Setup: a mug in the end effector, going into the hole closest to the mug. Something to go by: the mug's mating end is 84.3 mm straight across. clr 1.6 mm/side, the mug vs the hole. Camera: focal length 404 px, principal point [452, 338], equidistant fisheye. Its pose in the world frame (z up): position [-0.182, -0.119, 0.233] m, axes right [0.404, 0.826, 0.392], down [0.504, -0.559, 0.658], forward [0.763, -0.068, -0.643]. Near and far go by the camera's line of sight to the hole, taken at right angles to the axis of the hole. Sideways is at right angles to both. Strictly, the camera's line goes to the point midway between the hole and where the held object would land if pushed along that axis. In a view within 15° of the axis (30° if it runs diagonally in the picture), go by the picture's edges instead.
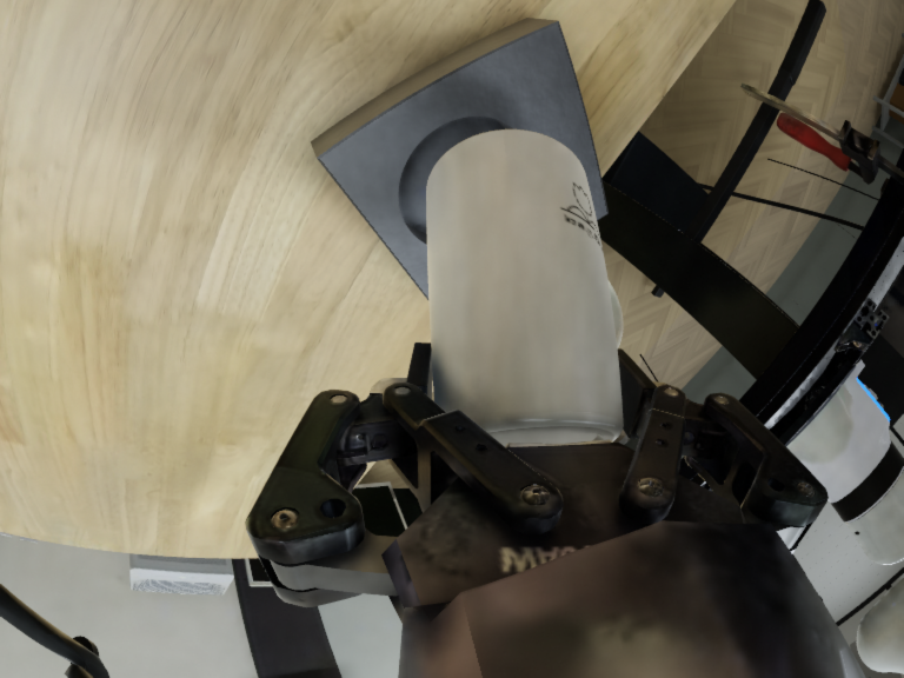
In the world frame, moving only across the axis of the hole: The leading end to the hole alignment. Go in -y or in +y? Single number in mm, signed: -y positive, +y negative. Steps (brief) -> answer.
Move down in the image ≈ 10.6 mm, along [0.35, -0.94, 0.00]
Move away from the camera ≈ 2.5 mm, along [0.94, 0.35, 0.00]
y: 10.6 × -0.94 + 2.5 × 0.35 = -9.1 mm
Final answer: 9.1
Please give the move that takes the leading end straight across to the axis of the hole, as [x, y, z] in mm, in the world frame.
[6.0, -9.1, 0.0]
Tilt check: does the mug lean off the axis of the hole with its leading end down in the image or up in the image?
Up
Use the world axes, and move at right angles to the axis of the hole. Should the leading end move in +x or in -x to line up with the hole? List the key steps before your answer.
Move down in the image ≈ 10.6 mm, along [0.35, -0.94, 0.00]
Move away from the camera ≈ 2.5 mm, along [0.94, 0.35, 0.00]
x: 10.6 × 0.35 + 2.5 × 0.94 = 6.1 mm
Final answer: +x
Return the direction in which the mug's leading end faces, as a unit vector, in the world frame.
[-0.11, 0.47, -0.88]
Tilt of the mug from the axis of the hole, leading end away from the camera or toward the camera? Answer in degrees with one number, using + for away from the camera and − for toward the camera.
4
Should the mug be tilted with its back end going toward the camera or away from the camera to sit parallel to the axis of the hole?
Away
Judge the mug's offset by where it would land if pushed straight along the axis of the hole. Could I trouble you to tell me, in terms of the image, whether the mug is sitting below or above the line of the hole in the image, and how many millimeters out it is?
Above, 10.6 mm
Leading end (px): [507, 194]
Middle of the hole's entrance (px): [469, 187]
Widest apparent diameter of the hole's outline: 145 px
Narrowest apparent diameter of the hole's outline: 121 px
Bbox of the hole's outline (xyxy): [398, 116, 532, 250]
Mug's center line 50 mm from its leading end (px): [516, 270]
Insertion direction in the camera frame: [-0.39, -0.66, 0.64]
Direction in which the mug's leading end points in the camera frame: [0.00, -0.89, 0.45]
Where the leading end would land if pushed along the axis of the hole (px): [478, 171]
